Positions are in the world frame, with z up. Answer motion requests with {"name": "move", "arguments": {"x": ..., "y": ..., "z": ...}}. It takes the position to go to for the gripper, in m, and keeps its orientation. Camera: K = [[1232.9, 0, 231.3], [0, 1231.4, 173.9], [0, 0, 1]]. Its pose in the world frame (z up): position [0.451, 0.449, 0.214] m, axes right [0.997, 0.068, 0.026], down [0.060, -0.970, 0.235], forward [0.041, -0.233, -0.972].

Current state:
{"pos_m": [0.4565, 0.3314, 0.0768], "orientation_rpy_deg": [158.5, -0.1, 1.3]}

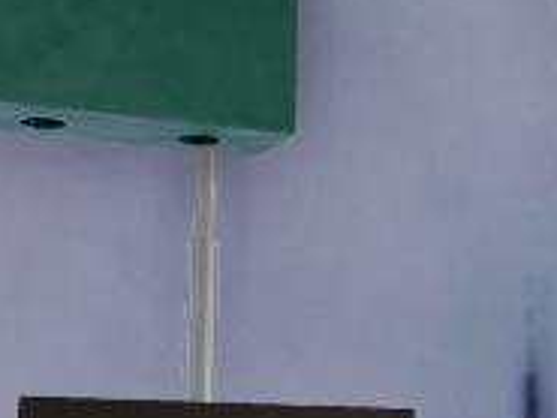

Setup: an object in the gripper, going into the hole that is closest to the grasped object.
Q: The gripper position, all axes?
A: [0.4565, 0.3314, 0.0768]
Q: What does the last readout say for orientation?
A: [158.5, -0.1, 1.3]
